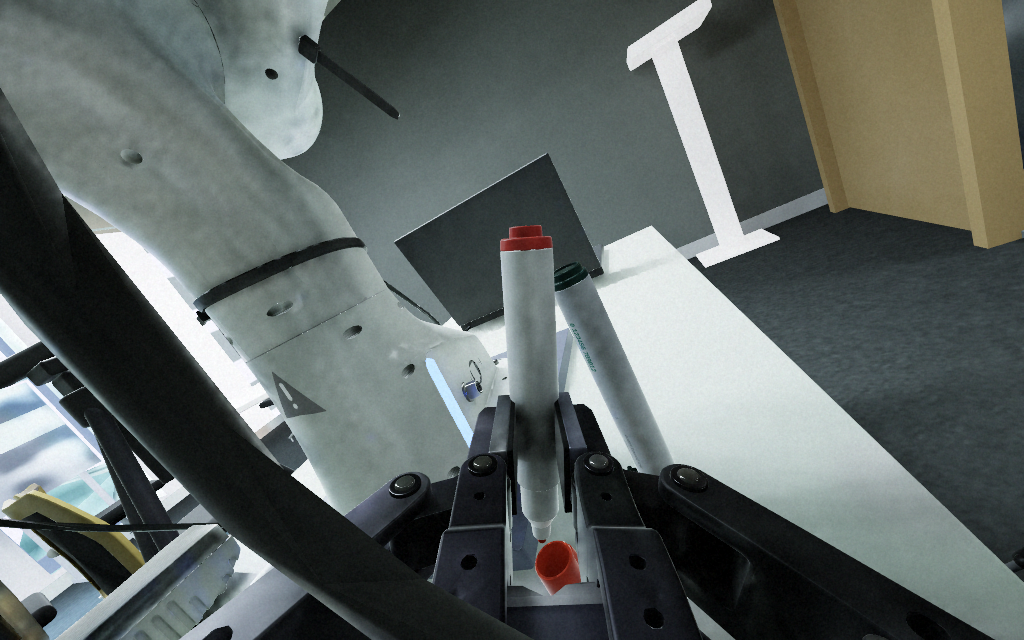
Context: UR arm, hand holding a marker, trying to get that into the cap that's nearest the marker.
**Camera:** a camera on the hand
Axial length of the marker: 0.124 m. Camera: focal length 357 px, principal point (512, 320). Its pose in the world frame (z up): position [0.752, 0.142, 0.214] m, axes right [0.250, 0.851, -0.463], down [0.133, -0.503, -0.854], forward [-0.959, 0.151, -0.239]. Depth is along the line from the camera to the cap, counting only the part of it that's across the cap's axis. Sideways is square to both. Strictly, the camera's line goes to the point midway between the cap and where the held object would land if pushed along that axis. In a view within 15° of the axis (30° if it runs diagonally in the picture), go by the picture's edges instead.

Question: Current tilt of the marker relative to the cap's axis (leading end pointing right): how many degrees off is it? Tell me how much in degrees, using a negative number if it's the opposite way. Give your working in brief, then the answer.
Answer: Leading end at (542, 541)
50 mm back along its center line: (536, 429)
If it were straight, that would be at (482, 446)
The difference has a component of 53.6 px right
At about 2.73 px/mm, that's 53.6 / 2.73 = 19.6 mm
Its top leans asin(19.6 / 50) = 23° that way, so its leading end points left
=> -23

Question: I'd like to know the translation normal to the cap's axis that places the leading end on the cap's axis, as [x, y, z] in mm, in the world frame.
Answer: [0.1, 0.0, 0.0]

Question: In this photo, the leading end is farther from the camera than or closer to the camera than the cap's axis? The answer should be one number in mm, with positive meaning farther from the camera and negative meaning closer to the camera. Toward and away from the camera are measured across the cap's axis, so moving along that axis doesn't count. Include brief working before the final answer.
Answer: Leading end at (542, 541), cap at (553, 559)
Gap along the axis ≈ 10.2 mm
Pushed straight in, it lands at (553, 559)
Its miss has a component of 0.2 px farther from the camera
Scale that way ≈ 2.03 px/mm
Offset = 0.2 / 2.03 = 0.1 mm
=> 0.1

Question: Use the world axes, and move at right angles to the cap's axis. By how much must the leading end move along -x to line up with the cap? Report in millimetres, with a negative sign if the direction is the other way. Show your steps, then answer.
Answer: Move right ≈ 0.0 mm, along [-0.10, 0.99, 0.00]
Move farther from the camera ≈ -0.1 mm, along [-0.99, -0.10, 0.00]
x: 0.0 × -0.1 + -0.1 × -0.99 = 0.1 mm
=> -0.1

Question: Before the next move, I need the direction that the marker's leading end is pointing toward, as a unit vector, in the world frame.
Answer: [-0.07, -0.40, -0.91]

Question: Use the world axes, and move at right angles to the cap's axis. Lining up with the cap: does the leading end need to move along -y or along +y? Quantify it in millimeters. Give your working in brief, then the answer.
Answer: Move right ≈ 0.0 mm, along [-0.10, 0.99, 0.00]
Move farther from the camera ≈ -0.1 mm, along [-0.99, -0.10, 0.00]
y: 0.0 × 0.99 + -0.1 × -0.1 = 0.0 mm
=> 0.0 mm
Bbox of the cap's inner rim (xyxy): [537, 542, 569, 577]
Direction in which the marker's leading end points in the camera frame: [0.06, 0.97, 0.22]
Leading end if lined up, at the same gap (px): (542, 541)
